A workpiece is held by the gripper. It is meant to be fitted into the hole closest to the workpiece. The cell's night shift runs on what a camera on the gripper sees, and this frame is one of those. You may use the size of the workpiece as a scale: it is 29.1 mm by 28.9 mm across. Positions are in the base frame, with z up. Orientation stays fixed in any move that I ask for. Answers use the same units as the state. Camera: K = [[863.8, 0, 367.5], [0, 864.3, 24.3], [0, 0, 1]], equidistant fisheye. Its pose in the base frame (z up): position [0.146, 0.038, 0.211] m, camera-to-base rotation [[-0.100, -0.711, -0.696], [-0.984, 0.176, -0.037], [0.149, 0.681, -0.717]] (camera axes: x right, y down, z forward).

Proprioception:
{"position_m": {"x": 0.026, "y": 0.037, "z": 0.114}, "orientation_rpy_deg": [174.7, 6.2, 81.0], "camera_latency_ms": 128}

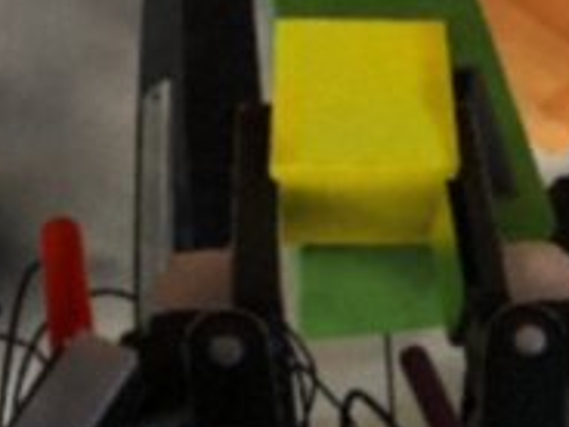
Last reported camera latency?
128 ms

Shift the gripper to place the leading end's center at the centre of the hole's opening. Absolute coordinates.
{"x": 0.019, "y": 0.024, "z": 0.102}

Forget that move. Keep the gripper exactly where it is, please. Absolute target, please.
{"x": 0.026, "y": 0.037, "z": 0.114}
